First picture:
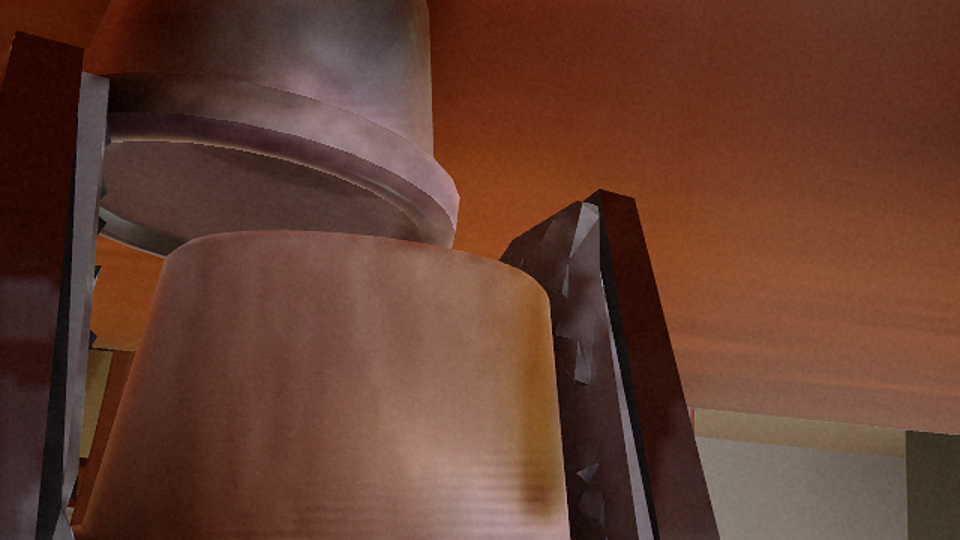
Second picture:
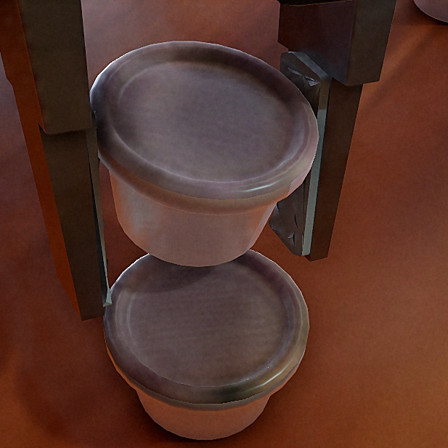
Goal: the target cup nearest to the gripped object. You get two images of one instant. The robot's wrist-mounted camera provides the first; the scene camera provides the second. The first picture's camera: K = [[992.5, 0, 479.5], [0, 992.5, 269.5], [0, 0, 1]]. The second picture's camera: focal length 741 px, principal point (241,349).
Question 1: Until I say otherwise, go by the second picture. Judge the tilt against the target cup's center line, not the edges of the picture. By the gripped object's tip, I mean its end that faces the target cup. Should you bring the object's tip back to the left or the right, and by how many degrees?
The right, 6°
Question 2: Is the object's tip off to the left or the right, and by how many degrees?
The left, 6°
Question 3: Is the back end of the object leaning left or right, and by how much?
Right, 6°
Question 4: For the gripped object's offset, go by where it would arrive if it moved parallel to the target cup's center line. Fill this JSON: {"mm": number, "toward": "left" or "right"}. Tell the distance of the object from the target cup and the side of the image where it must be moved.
{"mm": 4.0, "toward": "right"}
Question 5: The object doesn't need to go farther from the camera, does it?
No, it doesn't.
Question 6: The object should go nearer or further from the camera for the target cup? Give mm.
Nearer, 19.4 mm.
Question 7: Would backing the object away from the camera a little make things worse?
Yes
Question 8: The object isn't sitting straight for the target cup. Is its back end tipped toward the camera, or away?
Toward
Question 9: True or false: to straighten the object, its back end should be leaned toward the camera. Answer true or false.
false
